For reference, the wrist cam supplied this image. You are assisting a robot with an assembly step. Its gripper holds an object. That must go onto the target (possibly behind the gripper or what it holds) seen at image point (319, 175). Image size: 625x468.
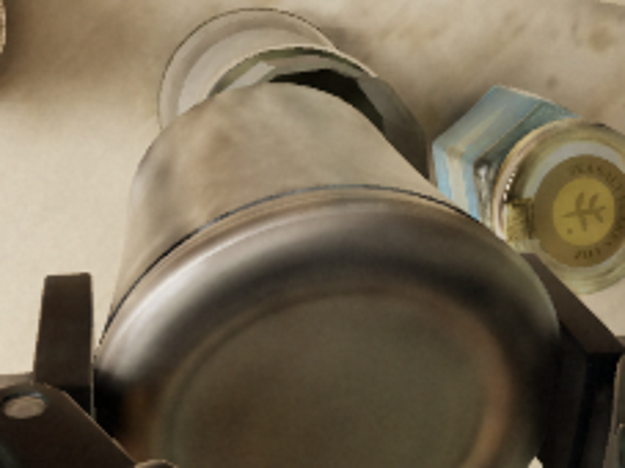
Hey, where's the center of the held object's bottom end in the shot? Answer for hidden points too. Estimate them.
[264, 209]

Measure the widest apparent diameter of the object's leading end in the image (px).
275

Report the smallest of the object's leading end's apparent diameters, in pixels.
237

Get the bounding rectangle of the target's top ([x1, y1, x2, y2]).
[204, 59, 430, 288]

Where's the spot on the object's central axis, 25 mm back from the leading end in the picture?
[289, 284]

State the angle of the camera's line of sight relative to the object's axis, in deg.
30

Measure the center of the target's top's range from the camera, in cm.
20.3 cm

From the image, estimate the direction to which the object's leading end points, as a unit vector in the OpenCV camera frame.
[-0.04, -0.49, 0.87]

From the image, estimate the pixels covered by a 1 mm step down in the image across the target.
5.3

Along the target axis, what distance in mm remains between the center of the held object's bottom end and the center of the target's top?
Unclear when looking along the axis: roughly 0 to 20 mm. A side view would settle it.

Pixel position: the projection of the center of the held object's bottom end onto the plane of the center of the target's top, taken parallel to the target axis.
[260, 199]

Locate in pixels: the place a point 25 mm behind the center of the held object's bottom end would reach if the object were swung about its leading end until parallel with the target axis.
[277, 236]

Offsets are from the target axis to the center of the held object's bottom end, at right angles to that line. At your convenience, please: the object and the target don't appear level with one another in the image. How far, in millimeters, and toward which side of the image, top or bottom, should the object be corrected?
Toward the top, 4.7 mm

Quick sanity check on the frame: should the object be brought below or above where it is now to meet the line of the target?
Above

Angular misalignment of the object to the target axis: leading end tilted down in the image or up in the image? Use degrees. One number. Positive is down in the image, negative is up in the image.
-18

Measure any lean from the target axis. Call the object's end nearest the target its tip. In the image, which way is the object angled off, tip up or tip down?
Tip up

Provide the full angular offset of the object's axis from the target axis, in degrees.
19
